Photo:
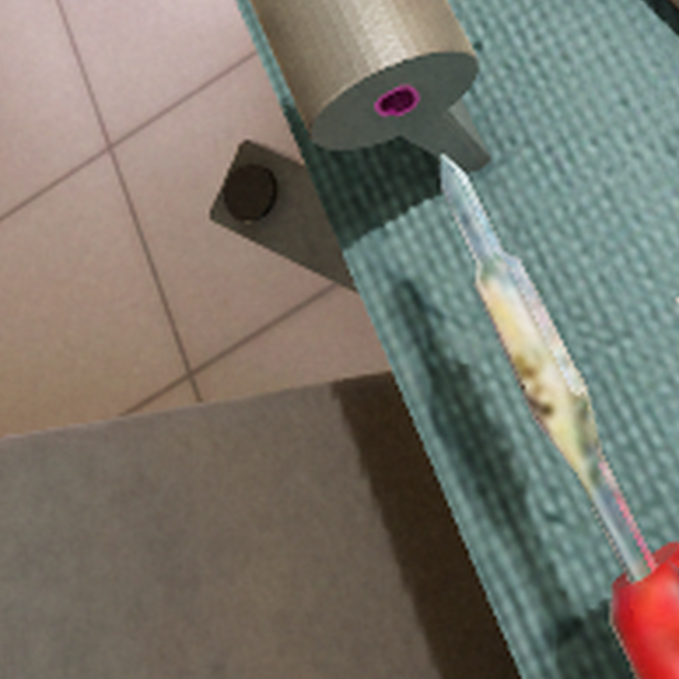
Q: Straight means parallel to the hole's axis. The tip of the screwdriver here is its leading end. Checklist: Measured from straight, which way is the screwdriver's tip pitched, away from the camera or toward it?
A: The tip is pitched 6° toward the camera.
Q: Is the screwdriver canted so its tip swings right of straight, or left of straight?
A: Left
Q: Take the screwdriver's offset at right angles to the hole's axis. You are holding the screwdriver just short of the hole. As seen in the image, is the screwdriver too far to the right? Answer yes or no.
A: Yes
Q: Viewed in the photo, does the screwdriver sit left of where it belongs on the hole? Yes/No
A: No
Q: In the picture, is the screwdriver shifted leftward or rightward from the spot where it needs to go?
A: It's shifted rightward.
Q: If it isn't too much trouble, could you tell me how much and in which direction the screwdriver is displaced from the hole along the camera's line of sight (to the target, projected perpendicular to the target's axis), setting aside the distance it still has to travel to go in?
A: 3.7 mm away from the camera
